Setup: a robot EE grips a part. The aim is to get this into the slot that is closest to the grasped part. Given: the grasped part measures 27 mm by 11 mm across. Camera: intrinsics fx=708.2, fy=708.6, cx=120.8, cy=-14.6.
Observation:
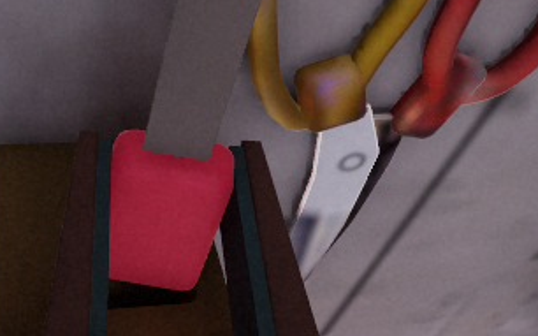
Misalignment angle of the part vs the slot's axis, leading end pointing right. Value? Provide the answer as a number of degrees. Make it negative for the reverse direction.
0
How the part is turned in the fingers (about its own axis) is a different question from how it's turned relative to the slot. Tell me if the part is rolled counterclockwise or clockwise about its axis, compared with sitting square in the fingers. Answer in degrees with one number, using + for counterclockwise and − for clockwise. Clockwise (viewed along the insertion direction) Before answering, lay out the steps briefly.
Across its leading end, its midline runs from [102, 260] to [190, 275]
Square in the fingers, that would run from [101, 265] to [190, 271]
So it's rolled about 6° clockwise
So: -6
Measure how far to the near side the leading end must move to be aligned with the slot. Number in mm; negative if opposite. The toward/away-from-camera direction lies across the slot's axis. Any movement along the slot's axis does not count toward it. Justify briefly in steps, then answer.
Leading end at [146, 268], slot at [142, 283]
Gap along the axis ≈ 1.4 mm
Pushed straight in, it lands at [145, 271]
Its miss has a component of 12.9 px to the far side
Scale that way ≈ 3.38 px/mm
Offset = 12.9 / 3.38 = 3.8 mm
So: 3.8
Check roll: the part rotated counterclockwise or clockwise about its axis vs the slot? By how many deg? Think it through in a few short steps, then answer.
Across its leading end, its midline runs from [102, 260] to [190, 275]
Matched to the slot, that would run from [101, 272] to [189, 264]
So it's rolled about 15° clockwise
So: clockwise, 15°
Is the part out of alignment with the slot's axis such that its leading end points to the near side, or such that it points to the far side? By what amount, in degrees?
far side, 8°
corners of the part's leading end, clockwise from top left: [105, 243], [191, 257], [188, 294], [99, 279]
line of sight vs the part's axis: 24°
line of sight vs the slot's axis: 31°
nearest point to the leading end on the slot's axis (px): [143, 281]
